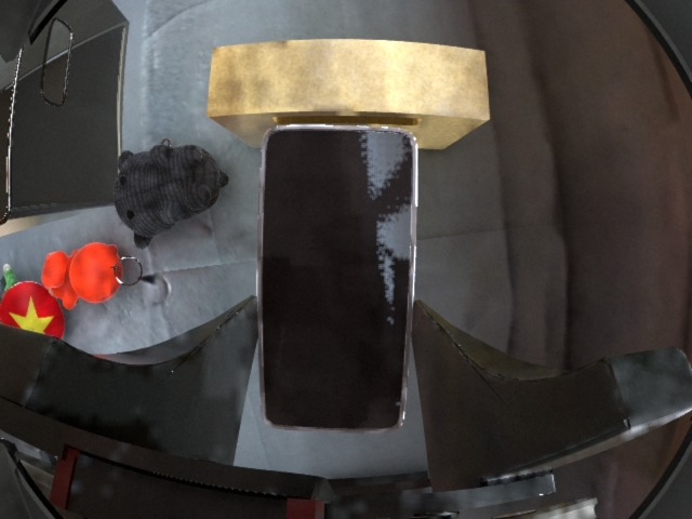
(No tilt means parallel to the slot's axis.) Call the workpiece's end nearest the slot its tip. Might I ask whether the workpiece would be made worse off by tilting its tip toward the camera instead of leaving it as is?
No
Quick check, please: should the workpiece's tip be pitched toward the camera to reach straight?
Yes
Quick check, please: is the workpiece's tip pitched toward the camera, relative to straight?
No
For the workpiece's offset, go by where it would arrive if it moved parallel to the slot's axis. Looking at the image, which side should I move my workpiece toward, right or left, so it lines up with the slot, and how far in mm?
Right, 3 mm
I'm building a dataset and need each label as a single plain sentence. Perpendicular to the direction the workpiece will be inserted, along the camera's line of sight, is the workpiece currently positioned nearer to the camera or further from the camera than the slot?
It is positioned nearer to the camera.
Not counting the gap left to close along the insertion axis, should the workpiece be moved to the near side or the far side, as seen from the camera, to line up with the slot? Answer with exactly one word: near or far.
far
